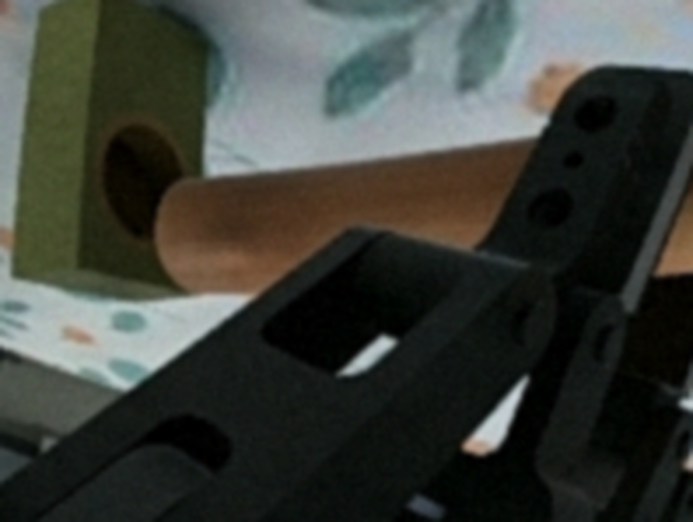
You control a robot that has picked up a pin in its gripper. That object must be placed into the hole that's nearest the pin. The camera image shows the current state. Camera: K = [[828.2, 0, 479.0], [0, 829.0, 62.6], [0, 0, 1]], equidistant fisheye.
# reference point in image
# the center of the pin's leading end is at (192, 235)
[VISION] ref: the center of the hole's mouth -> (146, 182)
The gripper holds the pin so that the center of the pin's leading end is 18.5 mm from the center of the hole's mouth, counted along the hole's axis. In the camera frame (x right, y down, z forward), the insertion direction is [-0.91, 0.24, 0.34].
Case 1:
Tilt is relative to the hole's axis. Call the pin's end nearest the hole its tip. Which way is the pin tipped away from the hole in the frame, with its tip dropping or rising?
rising

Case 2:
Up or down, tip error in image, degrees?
Up 4°

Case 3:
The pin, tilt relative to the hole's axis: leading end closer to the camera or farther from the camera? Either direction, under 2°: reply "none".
farther

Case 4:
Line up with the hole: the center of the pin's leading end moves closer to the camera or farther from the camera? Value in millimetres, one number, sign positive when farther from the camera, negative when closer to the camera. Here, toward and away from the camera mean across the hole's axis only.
+7.7

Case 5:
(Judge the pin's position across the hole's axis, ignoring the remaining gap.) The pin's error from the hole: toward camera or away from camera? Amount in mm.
Toward camera, 7.7 mm.

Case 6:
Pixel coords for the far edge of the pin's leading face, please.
(230, 226)

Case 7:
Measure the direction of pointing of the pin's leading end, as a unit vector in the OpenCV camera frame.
[-0.89, 0.17, 0.43]

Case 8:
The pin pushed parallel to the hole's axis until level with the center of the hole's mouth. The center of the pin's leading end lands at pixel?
(137, 245)
